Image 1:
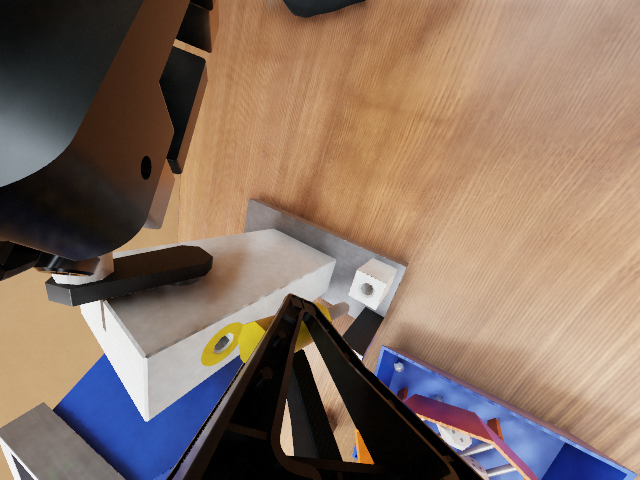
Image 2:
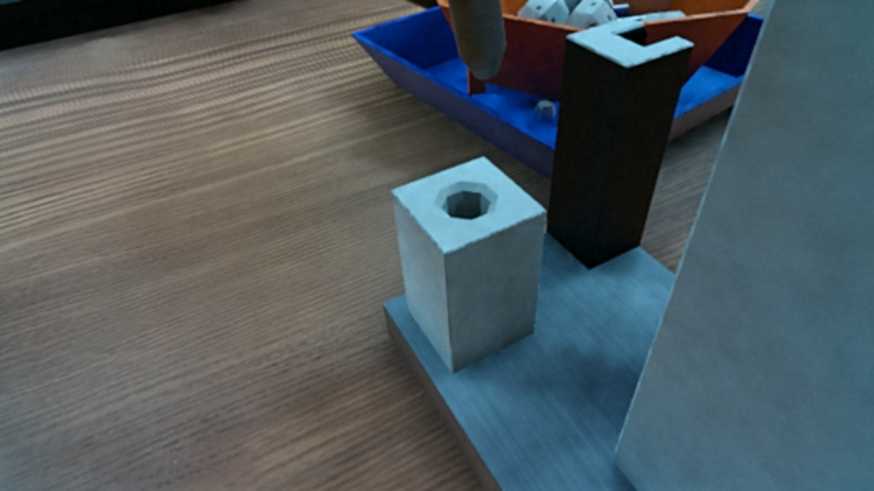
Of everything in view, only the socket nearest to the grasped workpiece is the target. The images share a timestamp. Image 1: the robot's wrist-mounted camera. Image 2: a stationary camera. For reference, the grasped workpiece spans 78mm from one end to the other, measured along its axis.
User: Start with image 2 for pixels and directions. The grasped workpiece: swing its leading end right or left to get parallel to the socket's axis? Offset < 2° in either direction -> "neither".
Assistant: Left
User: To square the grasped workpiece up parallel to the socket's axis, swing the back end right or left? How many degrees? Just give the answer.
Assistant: 8.2° right
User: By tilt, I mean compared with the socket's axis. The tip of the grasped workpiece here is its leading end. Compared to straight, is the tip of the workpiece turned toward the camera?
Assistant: No
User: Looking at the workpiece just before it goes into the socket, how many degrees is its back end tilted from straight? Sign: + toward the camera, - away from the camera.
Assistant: +11.7°
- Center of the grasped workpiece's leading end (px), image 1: [346, 306]
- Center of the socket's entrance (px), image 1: [366, 289]
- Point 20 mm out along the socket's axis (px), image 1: [356, 300]
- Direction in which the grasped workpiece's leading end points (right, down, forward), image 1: [0.53, 0.10, 0.84]
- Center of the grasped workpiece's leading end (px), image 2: [486, 73]
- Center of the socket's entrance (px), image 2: [466, 199]
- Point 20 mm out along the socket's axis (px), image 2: [463, 114]
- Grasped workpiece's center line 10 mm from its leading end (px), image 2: [477, 20]
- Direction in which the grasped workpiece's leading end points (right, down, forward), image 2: [0.21, 0.58, 0.79]
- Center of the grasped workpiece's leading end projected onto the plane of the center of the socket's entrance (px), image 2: [485, 201]
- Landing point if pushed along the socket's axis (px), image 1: [361, 291]
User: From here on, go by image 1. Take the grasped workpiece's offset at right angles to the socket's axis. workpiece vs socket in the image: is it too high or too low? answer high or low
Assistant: low
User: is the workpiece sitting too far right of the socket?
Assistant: no
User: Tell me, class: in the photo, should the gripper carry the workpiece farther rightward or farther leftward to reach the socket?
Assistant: It should carry it farther rightward.
